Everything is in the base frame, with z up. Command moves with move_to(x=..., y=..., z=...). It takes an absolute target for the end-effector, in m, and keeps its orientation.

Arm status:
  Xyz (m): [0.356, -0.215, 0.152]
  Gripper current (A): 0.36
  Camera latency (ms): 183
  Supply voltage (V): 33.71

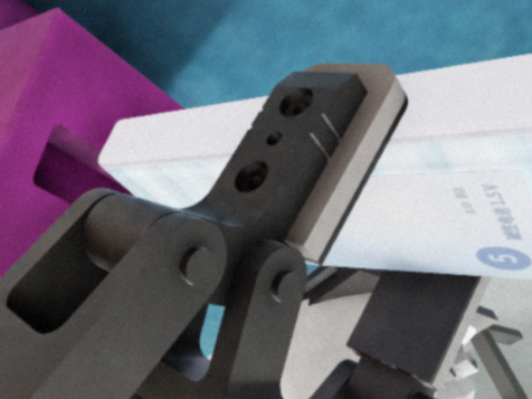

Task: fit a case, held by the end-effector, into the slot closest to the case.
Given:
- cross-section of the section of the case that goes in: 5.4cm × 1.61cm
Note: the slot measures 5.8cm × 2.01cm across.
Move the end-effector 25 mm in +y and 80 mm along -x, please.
move_to(x=0.276, y=-0.190, z=0.152)
